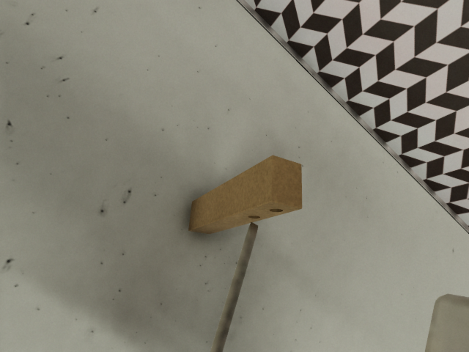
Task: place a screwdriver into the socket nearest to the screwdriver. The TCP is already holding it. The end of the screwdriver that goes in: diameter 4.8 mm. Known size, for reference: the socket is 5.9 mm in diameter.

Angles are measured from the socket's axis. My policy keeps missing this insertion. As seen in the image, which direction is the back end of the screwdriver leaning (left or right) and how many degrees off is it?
Left, 14 degrees
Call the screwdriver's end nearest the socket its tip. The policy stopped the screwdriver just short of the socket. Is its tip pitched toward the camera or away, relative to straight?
Its tip is pitched away from the camera.
